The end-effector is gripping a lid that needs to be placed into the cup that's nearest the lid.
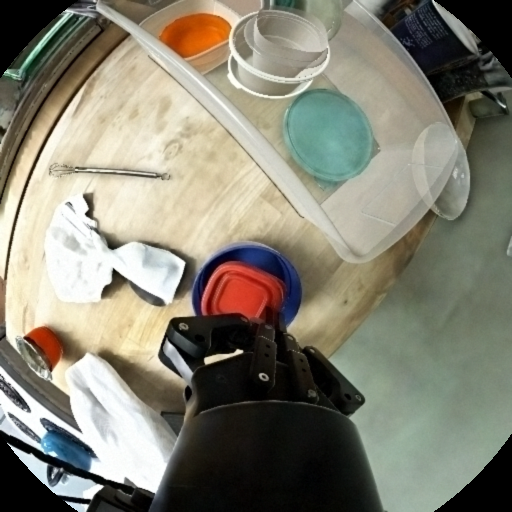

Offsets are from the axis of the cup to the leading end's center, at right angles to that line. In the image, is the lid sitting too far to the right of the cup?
No

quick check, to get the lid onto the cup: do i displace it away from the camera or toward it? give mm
away from the camera, 6 mm

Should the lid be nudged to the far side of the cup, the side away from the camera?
Yes

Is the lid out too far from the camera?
No

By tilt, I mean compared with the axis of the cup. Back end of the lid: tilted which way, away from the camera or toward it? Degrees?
Toward the camera, 6.1°

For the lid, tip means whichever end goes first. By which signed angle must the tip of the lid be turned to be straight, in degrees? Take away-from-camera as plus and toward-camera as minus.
-6.1°

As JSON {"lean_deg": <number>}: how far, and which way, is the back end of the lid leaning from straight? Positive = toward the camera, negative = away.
{"lean_deg": 6.1}

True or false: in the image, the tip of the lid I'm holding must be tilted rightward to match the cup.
False
